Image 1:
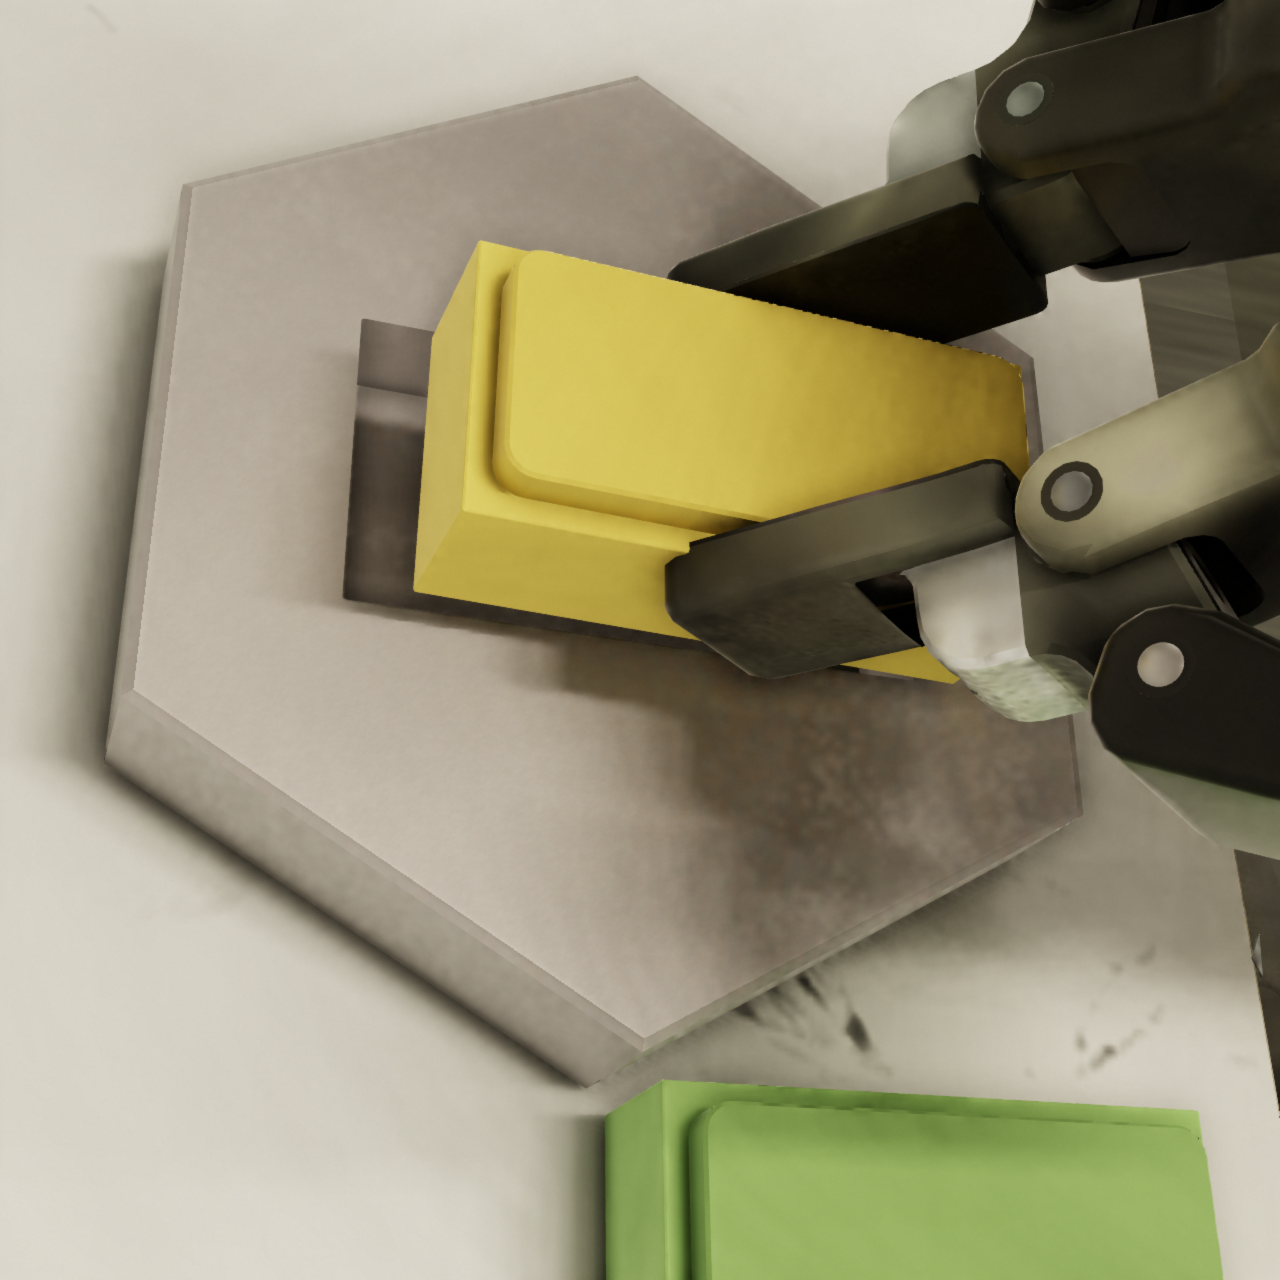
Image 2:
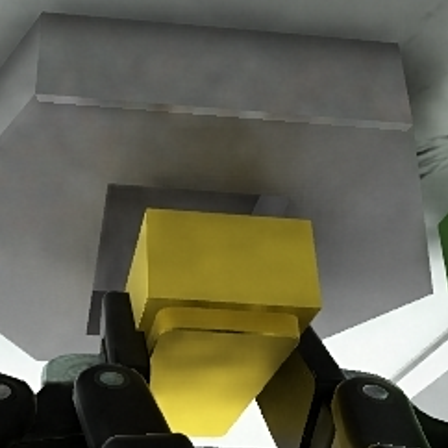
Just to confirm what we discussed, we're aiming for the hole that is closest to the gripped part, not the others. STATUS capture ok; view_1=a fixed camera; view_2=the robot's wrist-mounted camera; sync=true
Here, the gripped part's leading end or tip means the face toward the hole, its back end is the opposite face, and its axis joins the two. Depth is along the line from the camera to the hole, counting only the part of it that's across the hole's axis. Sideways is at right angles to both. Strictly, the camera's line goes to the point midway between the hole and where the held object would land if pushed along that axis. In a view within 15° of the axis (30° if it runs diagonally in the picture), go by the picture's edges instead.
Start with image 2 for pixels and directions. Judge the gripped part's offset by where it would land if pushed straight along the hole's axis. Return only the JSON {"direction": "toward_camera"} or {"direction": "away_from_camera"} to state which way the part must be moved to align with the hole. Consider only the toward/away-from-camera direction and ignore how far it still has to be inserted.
{"direction": "away_from_camera"}
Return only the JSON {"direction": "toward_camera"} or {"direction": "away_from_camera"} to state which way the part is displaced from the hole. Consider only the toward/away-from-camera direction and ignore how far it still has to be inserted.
{"direction": "toward_camera"}
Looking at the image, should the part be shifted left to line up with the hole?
Yes
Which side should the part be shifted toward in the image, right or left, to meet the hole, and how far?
Left, 5.2 mm
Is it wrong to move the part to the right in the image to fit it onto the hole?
Yes
